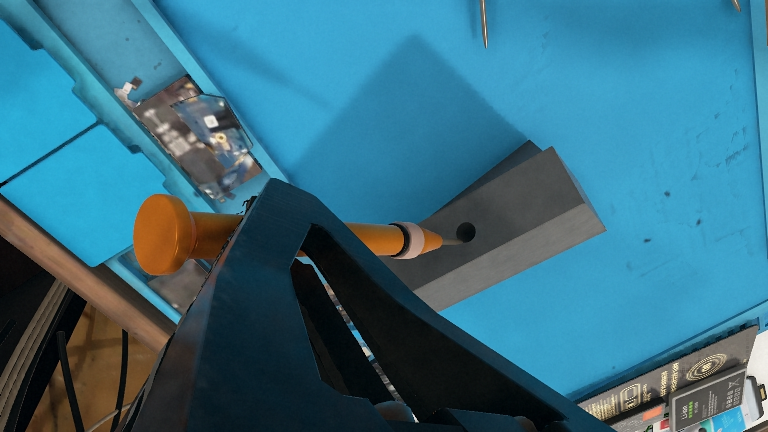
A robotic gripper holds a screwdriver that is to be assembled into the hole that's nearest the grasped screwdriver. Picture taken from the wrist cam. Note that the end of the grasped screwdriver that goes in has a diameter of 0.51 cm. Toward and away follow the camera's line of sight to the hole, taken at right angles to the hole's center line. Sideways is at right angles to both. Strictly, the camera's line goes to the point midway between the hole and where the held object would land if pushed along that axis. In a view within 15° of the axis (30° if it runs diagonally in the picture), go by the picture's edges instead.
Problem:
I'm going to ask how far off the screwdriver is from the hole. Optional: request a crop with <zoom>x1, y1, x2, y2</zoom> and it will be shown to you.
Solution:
<zoom>410, 190, 510, 290</zoom>
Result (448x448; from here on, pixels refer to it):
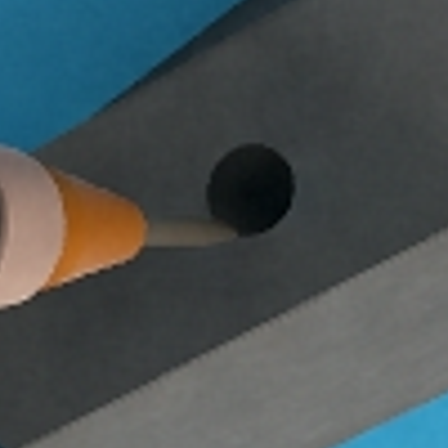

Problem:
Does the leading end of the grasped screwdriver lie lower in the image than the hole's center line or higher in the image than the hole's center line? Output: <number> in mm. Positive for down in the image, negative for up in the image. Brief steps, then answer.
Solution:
Leading end at [233, 232], hole at [250, 189]
Gap along the axis ≈ 1.8 mm
Pushed straight in, it lands at [242, 236]
Its miss has a component of 45.0 px down in the image
Scale that way ≈ 12.85 px/mm
Offset = 45.0 / 12.85 = 3.5 mm
=> 3.5

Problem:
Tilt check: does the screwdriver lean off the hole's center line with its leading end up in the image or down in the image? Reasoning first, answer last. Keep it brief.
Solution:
Leading end at [233, 232]
30 mm back along its center line: [30, 227]
If it were straight, that would be at [49, 148]
The difference has a component of 78.8 px down in the image
At about 15.17 px/mm, that's 78.8 / 15.17 = 5.2 mm
Its tail end leans asin(5.2 / 30) = 10° that way, so its leading end points up in the image
=> Up
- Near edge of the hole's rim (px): [289, 208]
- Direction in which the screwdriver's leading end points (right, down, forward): [0.58, 0.05, 0.82]
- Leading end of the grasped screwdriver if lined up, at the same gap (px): [241, 185]
